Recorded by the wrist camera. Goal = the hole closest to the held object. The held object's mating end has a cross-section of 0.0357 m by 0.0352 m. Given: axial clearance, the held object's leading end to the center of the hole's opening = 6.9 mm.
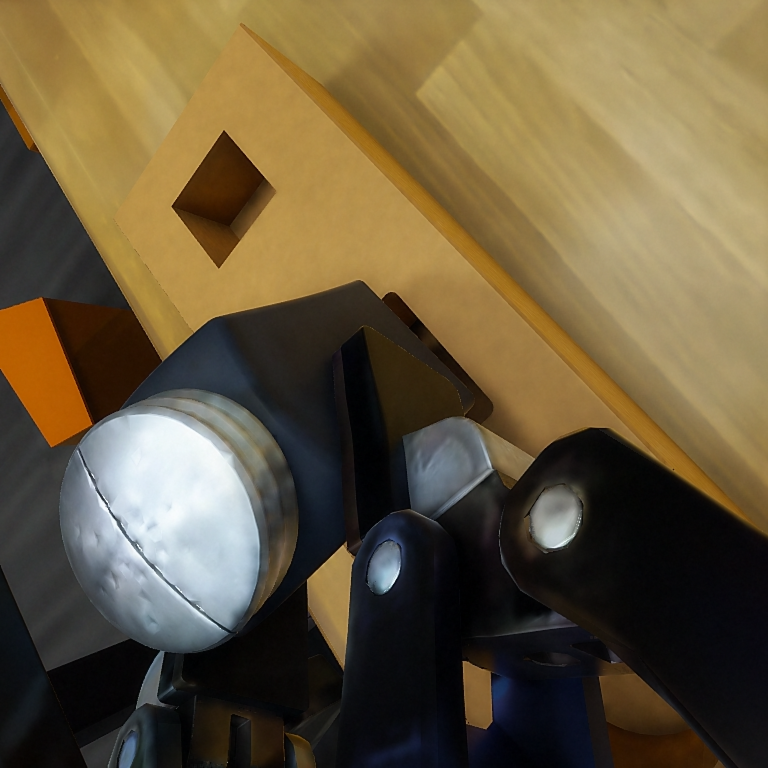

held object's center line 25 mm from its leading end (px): [311, 428]
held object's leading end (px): [364, 393]

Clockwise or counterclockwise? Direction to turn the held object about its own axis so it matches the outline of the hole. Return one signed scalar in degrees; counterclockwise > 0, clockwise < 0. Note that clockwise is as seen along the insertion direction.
1.4

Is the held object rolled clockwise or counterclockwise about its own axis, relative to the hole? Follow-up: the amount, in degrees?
1.4° clockwise
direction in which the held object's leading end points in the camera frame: [0.35, -0.24, 0.91]

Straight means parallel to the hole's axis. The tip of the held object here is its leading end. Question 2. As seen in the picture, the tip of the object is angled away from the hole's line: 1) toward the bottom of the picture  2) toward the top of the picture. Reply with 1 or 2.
2

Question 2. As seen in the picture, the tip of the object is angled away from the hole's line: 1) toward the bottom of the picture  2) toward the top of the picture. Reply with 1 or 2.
2
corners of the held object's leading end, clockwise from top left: [358, 274], [480, 398], [370, 501], [262, 388]

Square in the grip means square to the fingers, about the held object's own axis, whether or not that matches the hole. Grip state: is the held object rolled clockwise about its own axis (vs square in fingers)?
no
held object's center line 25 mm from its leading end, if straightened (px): [294, 392]

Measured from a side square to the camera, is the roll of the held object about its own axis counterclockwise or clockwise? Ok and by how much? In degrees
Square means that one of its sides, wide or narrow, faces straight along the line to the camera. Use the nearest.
11.3° counterclockwise
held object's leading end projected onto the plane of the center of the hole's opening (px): [380, 393]

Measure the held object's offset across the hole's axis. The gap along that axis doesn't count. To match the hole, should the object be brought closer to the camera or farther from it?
Closer

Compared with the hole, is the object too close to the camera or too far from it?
Too far
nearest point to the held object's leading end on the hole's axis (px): [370, 403]
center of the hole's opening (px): [386, 403]

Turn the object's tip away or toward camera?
toward

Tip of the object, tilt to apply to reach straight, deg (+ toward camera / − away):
7.2°
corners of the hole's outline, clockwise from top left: [391, 287], [498, 408], [381, 519], [292, 399]
